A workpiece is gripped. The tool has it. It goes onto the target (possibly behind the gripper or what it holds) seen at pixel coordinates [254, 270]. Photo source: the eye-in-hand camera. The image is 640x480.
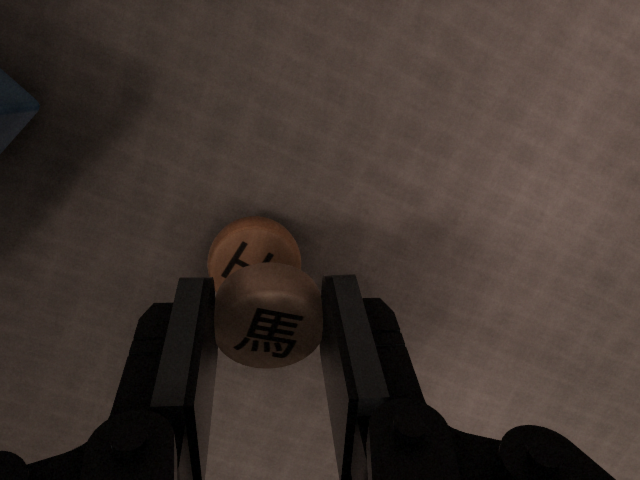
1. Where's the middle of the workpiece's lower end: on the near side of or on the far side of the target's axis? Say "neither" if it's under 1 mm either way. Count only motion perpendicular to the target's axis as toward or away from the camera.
neither

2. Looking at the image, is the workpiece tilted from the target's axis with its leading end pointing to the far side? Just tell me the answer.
no

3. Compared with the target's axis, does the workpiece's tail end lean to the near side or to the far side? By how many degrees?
18° to the far side

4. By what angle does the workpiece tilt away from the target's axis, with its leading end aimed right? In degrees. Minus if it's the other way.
+1
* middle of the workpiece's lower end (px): (268, 300)
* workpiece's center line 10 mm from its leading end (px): (269, 332)
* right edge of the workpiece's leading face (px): (321, 298)
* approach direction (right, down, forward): [-0.11, -0.34, 0.93]
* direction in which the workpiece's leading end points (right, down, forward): [-0.09, -0.61, 0.79]
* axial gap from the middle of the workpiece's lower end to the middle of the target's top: 19.3 mm
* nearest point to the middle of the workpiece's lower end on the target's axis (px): (255, 303)
